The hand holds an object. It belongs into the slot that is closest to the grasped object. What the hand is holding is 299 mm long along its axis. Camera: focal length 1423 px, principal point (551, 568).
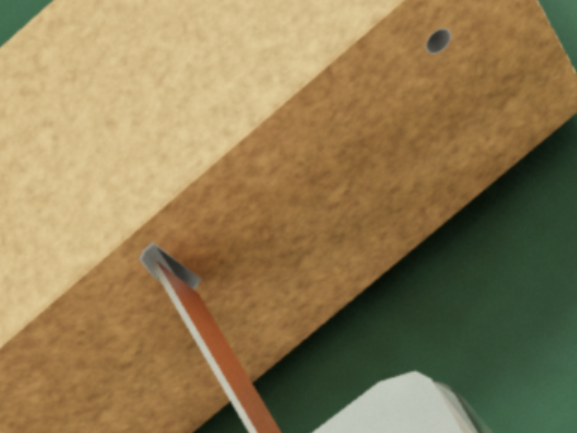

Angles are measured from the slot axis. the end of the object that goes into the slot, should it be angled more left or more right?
left
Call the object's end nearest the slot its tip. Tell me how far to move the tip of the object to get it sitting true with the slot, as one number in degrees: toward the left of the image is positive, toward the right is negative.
4°
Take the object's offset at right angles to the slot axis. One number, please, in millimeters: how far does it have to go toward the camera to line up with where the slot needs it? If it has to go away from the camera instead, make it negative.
+0.7 mm
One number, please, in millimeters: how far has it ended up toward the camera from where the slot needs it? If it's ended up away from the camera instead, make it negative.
-0.7 mm
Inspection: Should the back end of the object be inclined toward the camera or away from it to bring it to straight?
The back end should be inclined 2° away from the camera.
